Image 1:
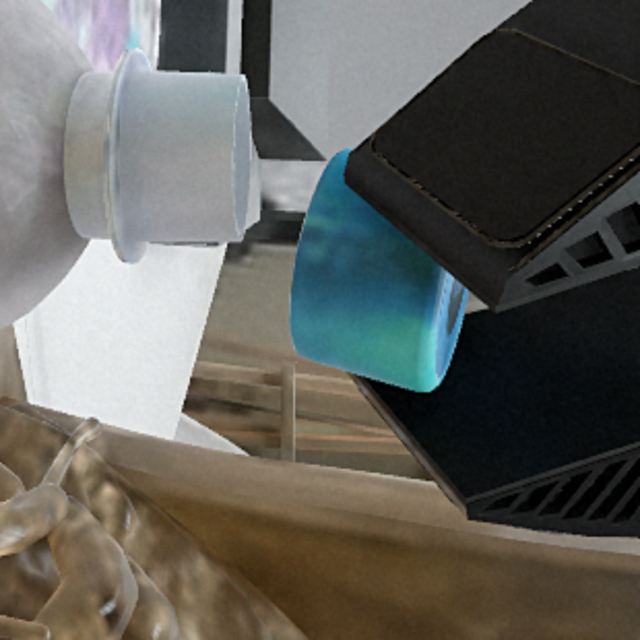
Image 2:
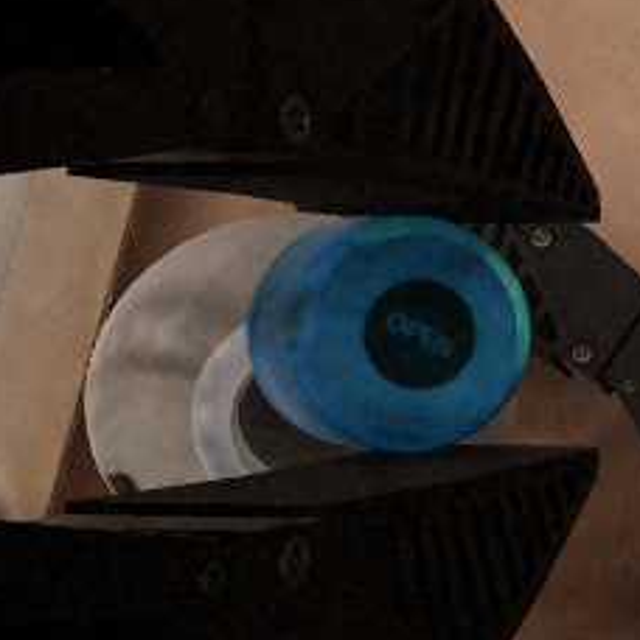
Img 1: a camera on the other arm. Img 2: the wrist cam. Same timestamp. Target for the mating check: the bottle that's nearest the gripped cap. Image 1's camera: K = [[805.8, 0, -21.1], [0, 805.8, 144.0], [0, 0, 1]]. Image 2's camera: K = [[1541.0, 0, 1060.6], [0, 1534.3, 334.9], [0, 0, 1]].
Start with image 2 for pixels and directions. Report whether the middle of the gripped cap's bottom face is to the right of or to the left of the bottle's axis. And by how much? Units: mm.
5.2 mm right

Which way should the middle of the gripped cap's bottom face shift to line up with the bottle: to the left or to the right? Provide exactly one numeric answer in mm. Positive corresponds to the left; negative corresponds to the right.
5.2
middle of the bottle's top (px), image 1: (242, 158)
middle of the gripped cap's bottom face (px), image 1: (326, 252)
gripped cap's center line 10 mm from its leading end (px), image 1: (401, 270)

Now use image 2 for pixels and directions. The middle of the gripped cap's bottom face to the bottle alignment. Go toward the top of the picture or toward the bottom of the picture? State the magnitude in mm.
12.7 mm down
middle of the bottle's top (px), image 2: (324, 422)
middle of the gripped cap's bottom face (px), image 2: (370, 331)
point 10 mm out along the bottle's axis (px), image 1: (315, 160)
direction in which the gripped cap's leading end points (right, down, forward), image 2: [-0.69, -0.02, 0.72]
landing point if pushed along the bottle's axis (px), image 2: (364, 330)
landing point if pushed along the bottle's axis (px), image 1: (242, 247)
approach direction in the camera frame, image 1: [-0.91, -0.02, 0.41]

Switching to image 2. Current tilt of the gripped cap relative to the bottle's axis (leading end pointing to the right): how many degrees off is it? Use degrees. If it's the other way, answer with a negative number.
-16

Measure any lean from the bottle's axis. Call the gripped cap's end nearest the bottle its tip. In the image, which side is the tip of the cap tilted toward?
Left
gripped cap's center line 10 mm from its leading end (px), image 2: (399, 333)
